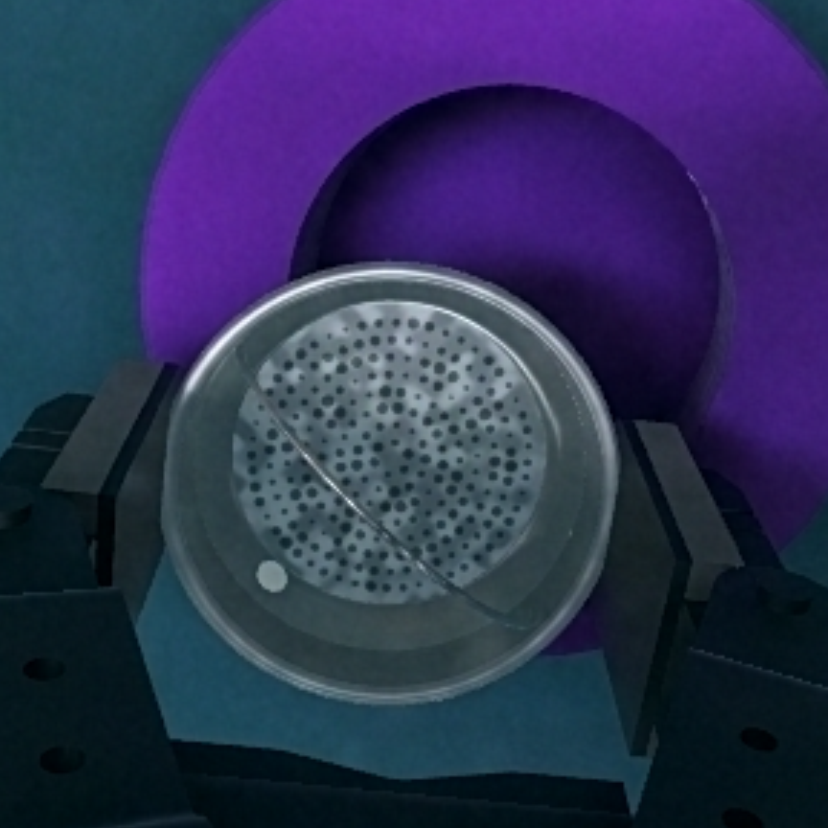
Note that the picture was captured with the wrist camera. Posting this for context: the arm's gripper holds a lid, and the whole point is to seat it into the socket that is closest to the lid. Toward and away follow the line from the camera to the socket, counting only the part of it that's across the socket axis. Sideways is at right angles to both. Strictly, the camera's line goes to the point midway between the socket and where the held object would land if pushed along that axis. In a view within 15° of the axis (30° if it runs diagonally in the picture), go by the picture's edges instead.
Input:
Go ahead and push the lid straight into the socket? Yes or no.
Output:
No. Tilt the lid's back end 7 deg left and 5 deg farther from the camera, pivoting on its leading end. Shift the lid 7.0 mm right and 21.0 mm closer to the camera. Then slide it straight in.
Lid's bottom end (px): (390, 457)
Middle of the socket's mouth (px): (508, 316)
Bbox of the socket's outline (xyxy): [287, 86, 734, 525]
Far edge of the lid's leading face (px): (333, 609)
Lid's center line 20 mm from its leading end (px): (392, 508)
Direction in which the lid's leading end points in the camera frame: [-0.07, -0.26, 0.96]
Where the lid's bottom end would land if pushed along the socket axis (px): (393, 450)
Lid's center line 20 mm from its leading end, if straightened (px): (364, 512)
